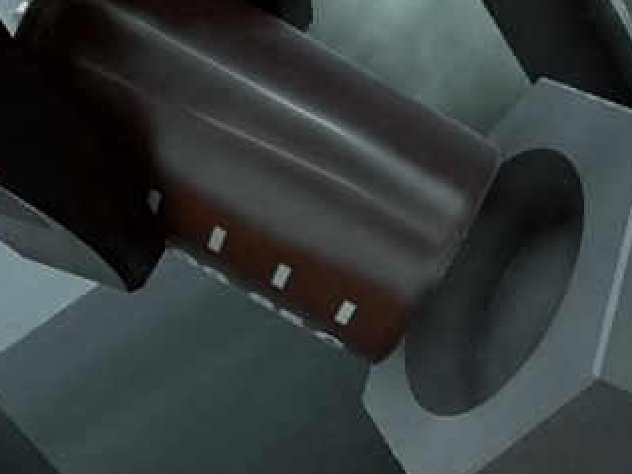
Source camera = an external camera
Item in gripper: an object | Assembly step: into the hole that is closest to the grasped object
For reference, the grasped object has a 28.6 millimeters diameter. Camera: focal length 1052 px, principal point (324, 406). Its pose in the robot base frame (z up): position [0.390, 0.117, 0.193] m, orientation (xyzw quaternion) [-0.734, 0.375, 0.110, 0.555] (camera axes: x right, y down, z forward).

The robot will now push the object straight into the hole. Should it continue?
Not yet. Tilt the object's tail end 5° down in the image and 23° towards the camera, pivoting on its leading end. Then slide it straight in.
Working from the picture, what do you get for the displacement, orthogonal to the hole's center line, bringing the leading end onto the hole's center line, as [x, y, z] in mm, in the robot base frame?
[0.2, 0.3, 0.1]
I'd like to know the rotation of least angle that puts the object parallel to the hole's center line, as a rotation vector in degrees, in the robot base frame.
[18, -10, 10]
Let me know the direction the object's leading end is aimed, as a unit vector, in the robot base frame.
[0.28, -0.40, -0.88]
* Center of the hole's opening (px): (485, 281)
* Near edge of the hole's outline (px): (556, 315)
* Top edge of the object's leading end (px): (505, 152)
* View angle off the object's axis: 87°
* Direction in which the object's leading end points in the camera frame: [0.87, 0.49, 0.03]
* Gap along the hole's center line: 6 mm
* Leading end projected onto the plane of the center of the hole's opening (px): (485, 283)
